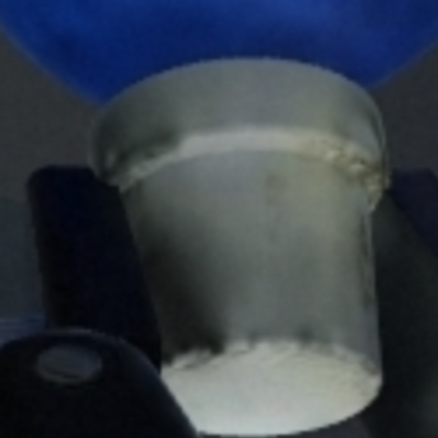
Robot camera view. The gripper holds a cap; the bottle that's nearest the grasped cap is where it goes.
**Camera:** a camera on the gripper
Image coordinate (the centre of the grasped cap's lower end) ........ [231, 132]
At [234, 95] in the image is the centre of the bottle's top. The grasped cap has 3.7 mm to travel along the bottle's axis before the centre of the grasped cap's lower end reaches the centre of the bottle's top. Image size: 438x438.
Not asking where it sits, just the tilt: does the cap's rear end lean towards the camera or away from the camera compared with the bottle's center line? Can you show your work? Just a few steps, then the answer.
Leading end at [231, 132]
20 mm back along its center line: [253, 339]
If it were straight, that would be at [224, 342]
The difference has a component of 2.8 px towards the camera
At about 4.67 px/mm, that's 2.8 / 4.67 = 0.6 mm
Its rear end leans asin(0.6 / 20) = 2° that way, so its leading end points away from the camera
So: Towards
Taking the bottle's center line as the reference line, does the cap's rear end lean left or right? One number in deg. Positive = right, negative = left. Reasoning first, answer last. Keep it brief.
Leading end at [231, 132]
20 mm back along its center line: [253, 339]
If it were straight, that would be at [224, 342]
The difference has a component of 29.5 px right
At about 12.44 px/mm, that's 29.5 / 12.44 = 2.4 mm
Its rear end leans asin(2.4 / 20) = 7° that way, so its leading end points left
So: 7
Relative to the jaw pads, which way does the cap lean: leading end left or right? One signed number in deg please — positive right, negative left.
1
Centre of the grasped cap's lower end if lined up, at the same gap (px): [233, 131]
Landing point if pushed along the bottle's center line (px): [232, 96]
